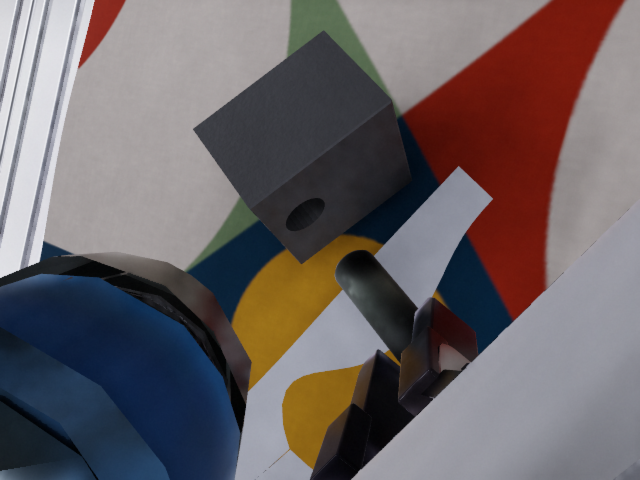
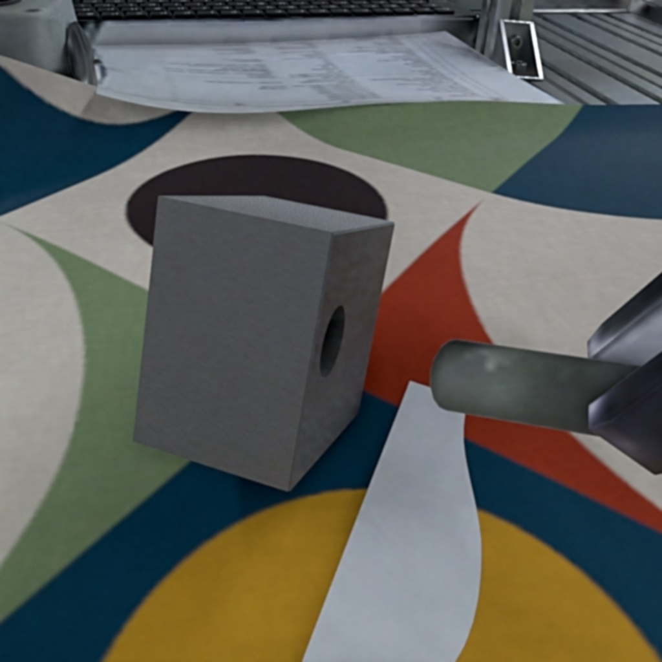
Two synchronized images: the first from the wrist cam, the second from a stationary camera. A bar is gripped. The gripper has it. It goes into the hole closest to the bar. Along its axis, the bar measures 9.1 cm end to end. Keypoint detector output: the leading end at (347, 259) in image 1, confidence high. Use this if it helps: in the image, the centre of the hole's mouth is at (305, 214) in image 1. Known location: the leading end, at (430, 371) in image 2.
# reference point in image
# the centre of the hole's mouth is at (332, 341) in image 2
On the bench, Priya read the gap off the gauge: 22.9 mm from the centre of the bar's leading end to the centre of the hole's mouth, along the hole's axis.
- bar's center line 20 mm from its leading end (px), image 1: (381, 301)
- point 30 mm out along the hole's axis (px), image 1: (352, 276)
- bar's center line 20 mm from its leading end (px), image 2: (523, 386)
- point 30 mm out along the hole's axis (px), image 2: (462, 374)
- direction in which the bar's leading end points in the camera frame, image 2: [-0.95, -0.14, 0.26]
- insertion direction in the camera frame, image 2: [-0.94, -0.23, 0.26]
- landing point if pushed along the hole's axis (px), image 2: (334, 347)
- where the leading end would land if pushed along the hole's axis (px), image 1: (311, 213)
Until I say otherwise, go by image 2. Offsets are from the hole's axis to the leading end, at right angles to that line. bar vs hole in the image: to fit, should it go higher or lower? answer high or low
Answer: high
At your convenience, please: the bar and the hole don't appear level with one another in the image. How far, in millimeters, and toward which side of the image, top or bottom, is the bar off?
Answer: Toward the bottom, 1 mm
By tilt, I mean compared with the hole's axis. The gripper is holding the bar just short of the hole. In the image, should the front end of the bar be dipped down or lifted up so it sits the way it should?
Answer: up
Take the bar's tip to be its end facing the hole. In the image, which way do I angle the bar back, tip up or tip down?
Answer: Tip up
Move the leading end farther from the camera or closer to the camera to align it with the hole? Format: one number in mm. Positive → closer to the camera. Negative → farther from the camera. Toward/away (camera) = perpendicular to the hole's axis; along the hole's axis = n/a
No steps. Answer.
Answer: 3
